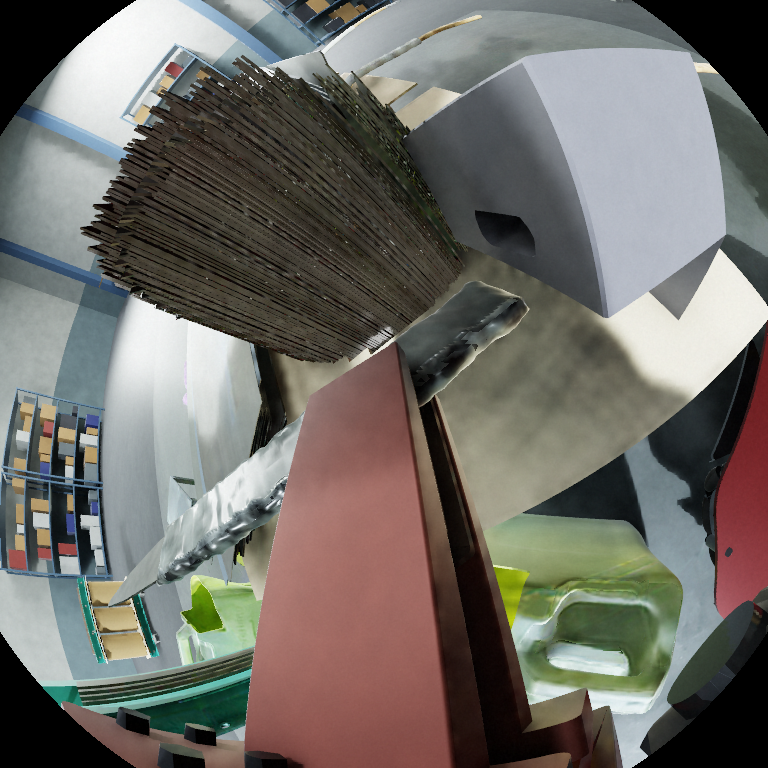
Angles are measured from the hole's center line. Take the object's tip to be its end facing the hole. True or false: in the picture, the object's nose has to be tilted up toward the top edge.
False
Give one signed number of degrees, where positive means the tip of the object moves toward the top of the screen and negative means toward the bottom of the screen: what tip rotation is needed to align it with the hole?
-7
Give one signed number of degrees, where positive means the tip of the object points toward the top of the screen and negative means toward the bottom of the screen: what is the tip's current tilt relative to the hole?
7
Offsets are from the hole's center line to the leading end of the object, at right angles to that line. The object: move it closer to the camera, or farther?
Closer
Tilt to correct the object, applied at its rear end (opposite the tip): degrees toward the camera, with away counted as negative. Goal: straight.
-7°
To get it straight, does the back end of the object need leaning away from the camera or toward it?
Away from the camera
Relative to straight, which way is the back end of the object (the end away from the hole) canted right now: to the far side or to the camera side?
Camera side
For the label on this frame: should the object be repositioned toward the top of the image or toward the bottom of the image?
Top
